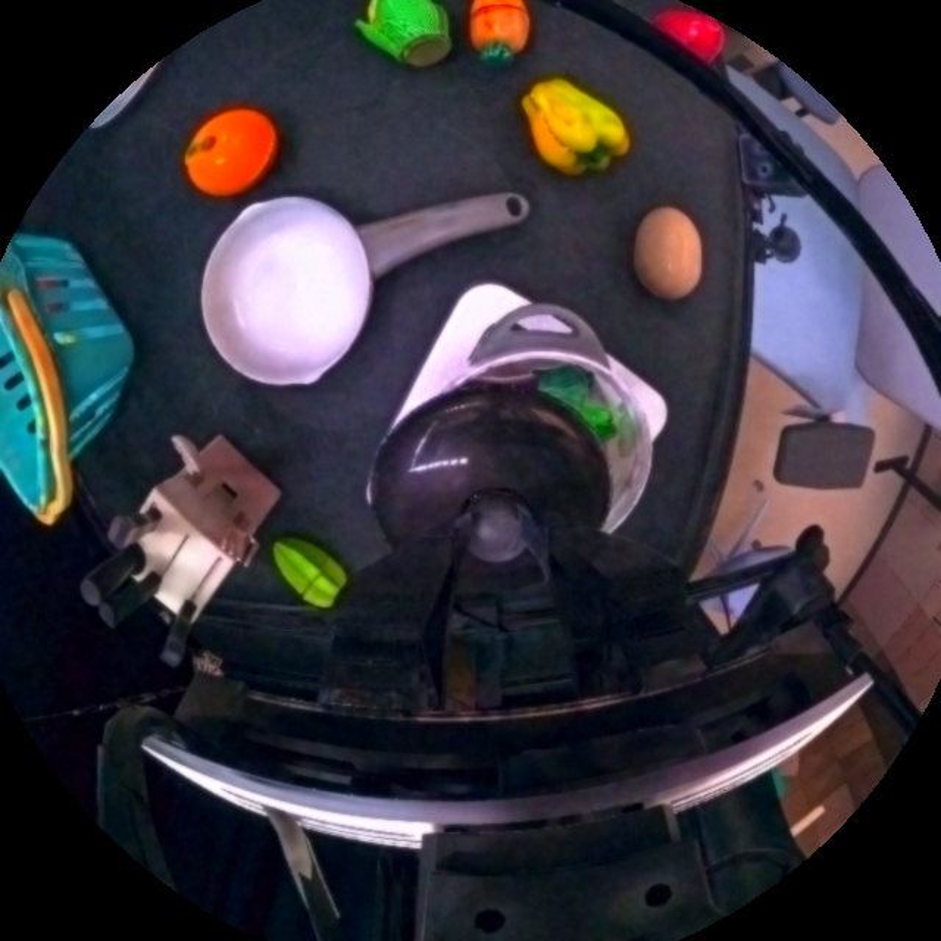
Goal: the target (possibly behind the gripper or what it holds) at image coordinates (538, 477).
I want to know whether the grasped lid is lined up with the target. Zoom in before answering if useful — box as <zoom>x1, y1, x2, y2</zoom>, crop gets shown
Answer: <zoom>230, 230, 750, 750</zoom>
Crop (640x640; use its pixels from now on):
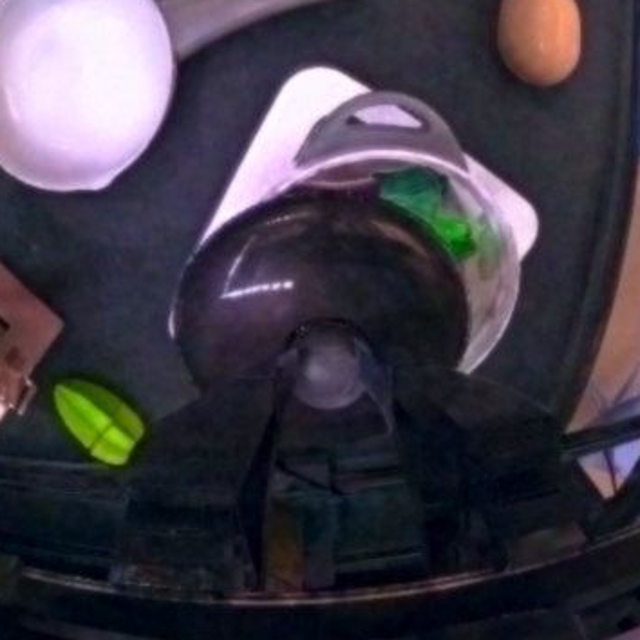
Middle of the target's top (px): x=379, y=304
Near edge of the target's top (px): x=351, y=152
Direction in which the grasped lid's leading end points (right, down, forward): [0.01, -0.48, 0.88]
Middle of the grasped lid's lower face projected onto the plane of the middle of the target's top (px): x=323, y=332
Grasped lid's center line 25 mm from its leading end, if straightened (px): x=328, y=380

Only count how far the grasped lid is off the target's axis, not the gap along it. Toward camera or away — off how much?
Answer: 7.3 mm away from the camera.

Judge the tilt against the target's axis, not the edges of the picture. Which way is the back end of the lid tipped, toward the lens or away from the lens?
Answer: Toward the lens

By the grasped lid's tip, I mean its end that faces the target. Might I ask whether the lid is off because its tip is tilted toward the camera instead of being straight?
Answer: No
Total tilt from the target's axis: 2°
